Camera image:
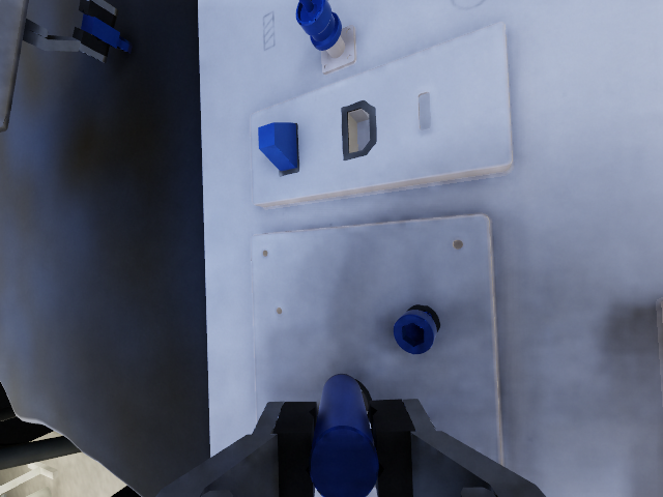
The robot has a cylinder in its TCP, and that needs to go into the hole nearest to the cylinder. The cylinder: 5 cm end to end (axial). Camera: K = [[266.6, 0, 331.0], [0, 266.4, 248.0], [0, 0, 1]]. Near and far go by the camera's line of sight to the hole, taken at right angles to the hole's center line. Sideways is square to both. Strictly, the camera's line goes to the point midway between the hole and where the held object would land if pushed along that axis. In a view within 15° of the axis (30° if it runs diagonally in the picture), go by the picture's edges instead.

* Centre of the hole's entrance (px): (349, 402)
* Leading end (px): (341, 394)
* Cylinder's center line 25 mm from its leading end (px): (342, 419)
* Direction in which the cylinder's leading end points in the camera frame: [0.03, 0.21, 0.98]
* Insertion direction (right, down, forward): [0.46, 0.00, 0.89]
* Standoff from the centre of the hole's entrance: 7 mm
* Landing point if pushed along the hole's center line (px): (348, 386)
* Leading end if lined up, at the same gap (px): (342, 410)
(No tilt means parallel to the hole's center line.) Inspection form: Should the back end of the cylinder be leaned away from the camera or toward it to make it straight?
The back end should be leaned 25° away from the camera.
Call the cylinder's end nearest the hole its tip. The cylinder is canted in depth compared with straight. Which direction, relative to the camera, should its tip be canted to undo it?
Toward the camera
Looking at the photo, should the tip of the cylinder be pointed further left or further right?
It should be pointed further right.
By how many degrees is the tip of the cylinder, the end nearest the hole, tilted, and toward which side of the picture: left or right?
13° to the left
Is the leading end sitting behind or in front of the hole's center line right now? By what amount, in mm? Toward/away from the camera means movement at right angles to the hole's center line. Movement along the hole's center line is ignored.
5 mm in front
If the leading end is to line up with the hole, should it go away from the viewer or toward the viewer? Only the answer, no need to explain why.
Away
